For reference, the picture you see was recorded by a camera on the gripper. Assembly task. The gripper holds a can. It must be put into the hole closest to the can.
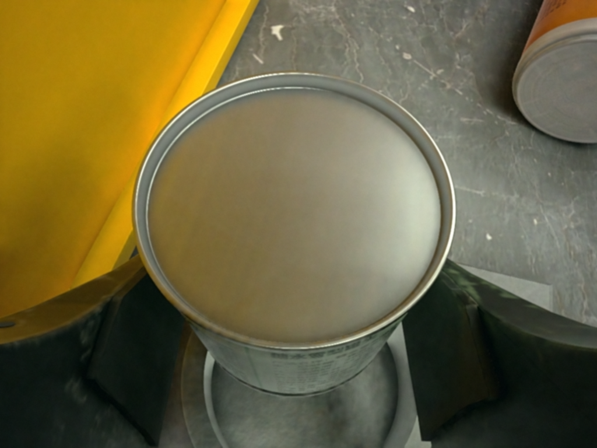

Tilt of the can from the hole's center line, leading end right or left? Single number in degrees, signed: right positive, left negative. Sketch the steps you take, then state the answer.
Leading end at (294, 292)
50 mm back along its center line: (294, 221)
If it were straight, that would be at (310, 236)
The difference has a component of 15.8 px left
At about 4.22 px/mm, that's 15.8 / 4.22 = 3.7 mm
Its rear end leans asin(3.7 / 50) = 4° that way, so its leading end points right
Answer: 4

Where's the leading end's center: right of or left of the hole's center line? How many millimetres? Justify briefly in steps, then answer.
Leading end at (294, 292), hole at (314, 373)
Gap along the axis ≈ 6.9 mm
Pushed straight in, it lands at (292, 297)
Its miss has a component of 21.0 px left
Scale that way ≈ 2.96 px/mm
Offset = 21.0 / 2.96 = 7.1 mm
Answer: Left, 7.1 mm

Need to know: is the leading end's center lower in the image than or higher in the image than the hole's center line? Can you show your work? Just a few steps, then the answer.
Leading end at (294, 292), hole at (314, 373)
Gap along the axis ≈ 6.9 mm
Pushed straight in, it lands at (292, 297)
Its miss has a component of 75.8 px up in the image
Scale that way ≈ 3.01 px/mm
Offset = 75.8 / 3.01 = 25.2 mm
Answer: Higher

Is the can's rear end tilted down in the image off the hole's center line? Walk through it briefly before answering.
Leading end at (294, 292)
50 mm back along its center line: (294, 221)
If it were straight, that would be at (310, 236)
The difference has a component of 15.1 px up in the image
At about 3.91 px/mm, that's 15.1 / 3.91 = 3.9 mm
Its rear end leans asin(3.9 / 50) = 4° that way, so its leading end points down in the image
Answer: No

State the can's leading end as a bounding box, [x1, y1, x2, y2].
[194, 206, 393, 396]

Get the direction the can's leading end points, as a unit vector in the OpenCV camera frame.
[-0.01, 0.47, 0.88]
